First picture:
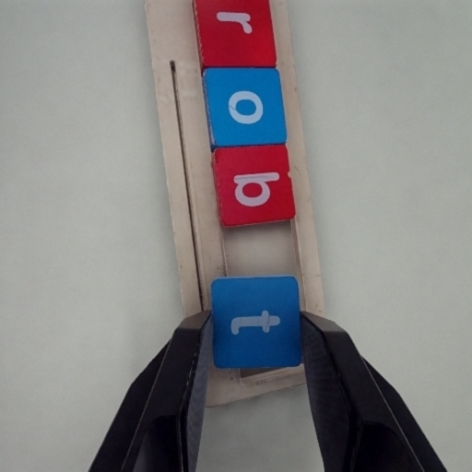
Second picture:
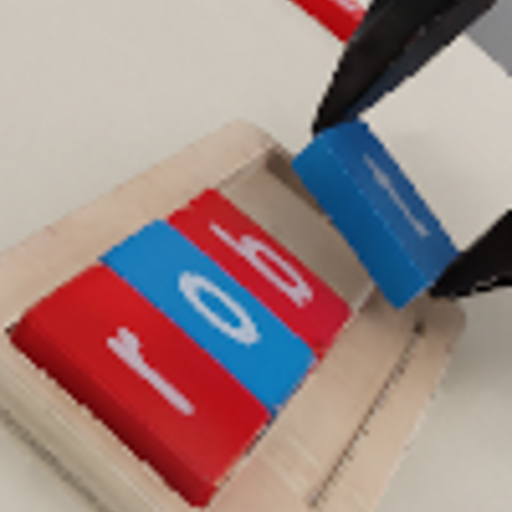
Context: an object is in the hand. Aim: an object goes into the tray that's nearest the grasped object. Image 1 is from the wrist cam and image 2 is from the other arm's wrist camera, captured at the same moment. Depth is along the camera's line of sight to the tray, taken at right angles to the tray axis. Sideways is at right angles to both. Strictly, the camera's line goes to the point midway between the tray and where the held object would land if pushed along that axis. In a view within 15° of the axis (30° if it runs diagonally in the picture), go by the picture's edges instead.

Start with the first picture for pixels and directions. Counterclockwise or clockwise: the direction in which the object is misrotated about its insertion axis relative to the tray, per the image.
clockwise
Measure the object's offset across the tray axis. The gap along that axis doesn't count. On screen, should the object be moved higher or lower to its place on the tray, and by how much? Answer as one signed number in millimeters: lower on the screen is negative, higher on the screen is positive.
+5 mm
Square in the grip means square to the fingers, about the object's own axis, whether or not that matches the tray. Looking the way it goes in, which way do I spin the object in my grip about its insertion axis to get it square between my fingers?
Clockwise
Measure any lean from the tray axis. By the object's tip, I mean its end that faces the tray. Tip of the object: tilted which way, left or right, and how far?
14° to the right
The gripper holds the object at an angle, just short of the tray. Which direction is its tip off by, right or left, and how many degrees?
Right, 14 degrees
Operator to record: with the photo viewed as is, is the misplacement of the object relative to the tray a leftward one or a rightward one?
Leftward
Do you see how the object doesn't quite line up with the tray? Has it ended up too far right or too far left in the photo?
It's ended up too far left.
